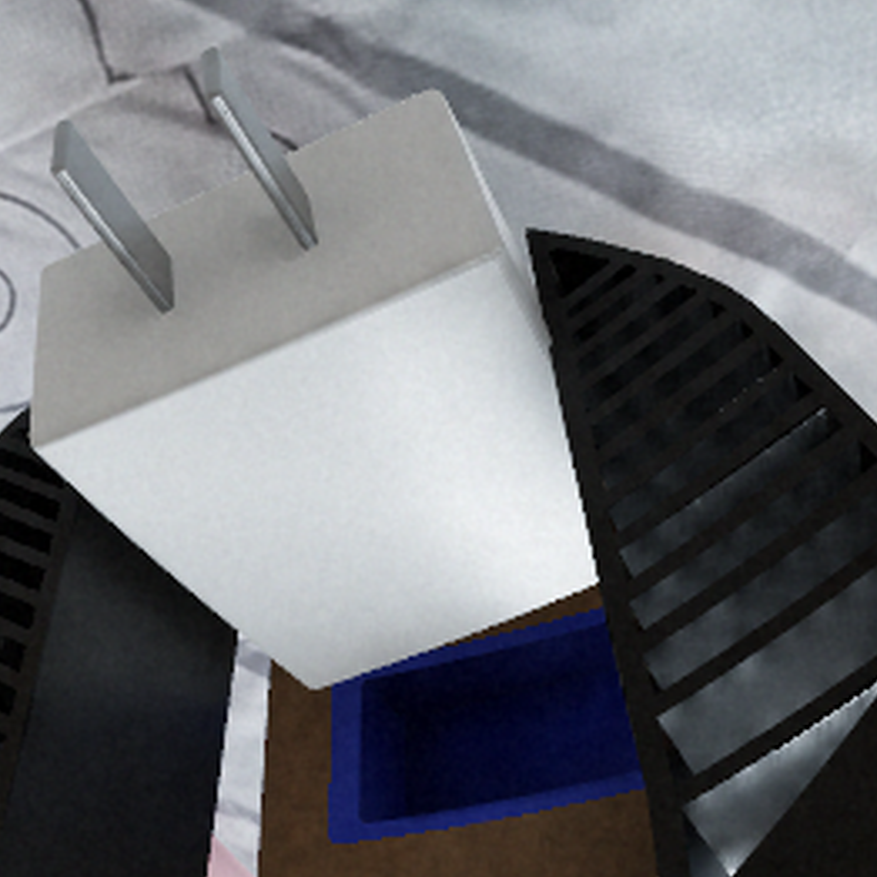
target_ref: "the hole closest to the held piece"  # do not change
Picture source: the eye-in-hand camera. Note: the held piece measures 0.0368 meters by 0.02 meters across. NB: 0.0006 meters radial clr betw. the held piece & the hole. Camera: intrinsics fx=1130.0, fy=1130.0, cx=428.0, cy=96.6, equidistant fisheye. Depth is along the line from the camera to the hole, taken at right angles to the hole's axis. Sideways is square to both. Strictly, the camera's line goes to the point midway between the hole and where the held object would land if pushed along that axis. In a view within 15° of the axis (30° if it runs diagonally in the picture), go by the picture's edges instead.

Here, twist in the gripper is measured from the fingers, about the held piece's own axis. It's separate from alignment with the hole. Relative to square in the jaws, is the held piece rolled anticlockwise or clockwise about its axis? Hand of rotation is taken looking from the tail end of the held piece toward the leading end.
Anticlockwise
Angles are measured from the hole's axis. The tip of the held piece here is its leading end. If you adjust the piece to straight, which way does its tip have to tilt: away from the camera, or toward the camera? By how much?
Toward the camera, 5 degrees
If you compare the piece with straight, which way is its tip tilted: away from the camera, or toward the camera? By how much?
Away from the camera, 5 degrees
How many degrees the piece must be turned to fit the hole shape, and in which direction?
10° clockwise
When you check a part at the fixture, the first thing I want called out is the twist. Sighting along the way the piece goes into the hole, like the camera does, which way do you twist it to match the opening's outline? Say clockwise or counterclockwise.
clockwise
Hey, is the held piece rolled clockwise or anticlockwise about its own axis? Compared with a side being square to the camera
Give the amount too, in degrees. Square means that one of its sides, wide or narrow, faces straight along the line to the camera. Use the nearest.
18 degrees clockwise
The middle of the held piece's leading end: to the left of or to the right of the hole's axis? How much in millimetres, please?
9 mm right
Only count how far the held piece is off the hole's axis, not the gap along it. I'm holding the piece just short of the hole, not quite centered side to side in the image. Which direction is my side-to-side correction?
Leftward.
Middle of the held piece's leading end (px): x=458, y=553
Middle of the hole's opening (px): x=499, y=723
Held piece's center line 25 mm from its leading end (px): x=358, y=422
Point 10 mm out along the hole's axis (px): x=468, y=692
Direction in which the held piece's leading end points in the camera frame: [0.36, 0.73, 0.58]
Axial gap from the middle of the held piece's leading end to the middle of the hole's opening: 32 mm
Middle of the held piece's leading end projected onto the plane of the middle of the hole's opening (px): x=561, y=677
